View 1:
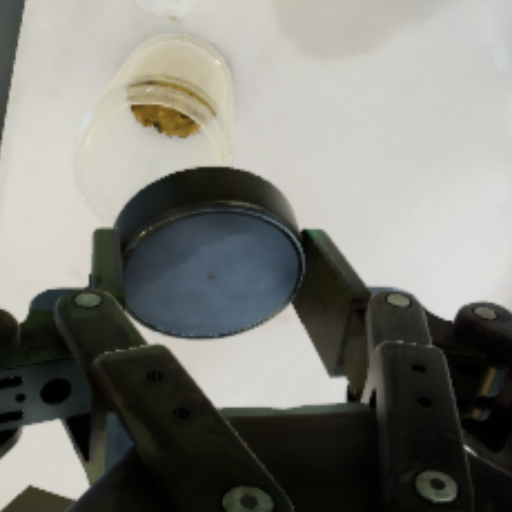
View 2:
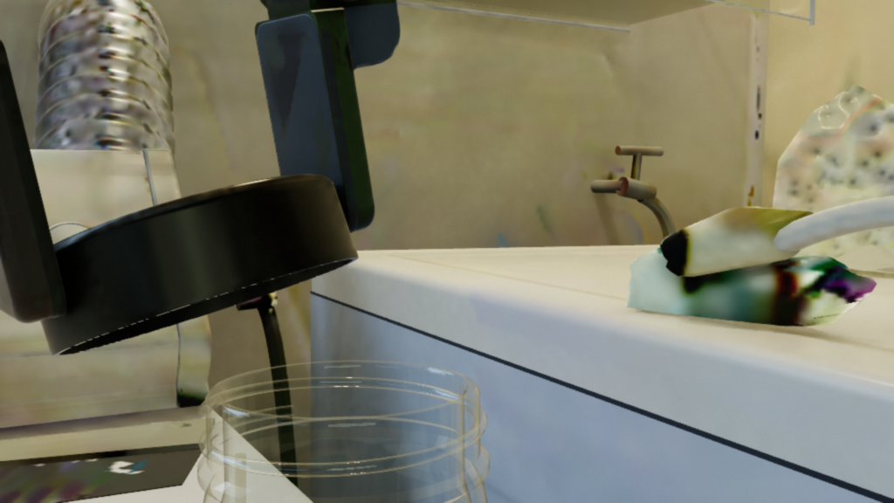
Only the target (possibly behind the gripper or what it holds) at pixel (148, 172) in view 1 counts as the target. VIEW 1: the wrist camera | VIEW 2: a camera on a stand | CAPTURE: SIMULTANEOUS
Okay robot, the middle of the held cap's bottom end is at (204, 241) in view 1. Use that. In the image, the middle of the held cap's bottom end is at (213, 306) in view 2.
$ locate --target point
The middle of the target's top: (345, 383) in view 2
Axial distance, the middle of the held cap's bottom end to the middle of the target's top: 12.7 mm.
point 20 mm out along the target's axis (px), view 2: (346, 263)
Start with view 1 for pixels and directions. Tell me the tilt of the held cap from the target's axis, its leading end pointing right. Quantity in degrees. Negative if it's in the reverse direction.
-14
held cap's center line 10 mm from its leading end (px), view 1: (209, 268)
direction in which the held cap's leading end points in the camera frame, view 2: [0.32, 0.95, -0.03]
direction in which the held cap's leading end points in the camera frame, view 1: [0.01, -0.65, 0.76]
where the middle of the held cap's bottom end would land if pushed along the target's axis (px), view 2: (213, 383)
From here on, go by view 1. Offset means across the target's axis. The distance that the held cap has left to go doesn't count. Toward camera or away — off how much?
10 mm away from the camera.
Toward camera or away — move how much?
10 mm toward the camera.
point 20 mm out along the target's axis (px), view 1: (138, 200)
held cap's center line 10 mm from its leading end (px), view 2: (194, 248)
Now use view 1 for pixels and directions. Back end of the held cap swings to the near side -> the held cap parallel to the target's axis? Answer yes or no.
yes
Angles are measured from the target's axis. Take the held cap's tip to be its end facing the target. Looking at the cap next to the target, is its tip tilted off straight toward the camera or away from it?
Its tip is tilted off toward the camera.
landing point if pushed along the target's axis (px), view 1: (207, 221)
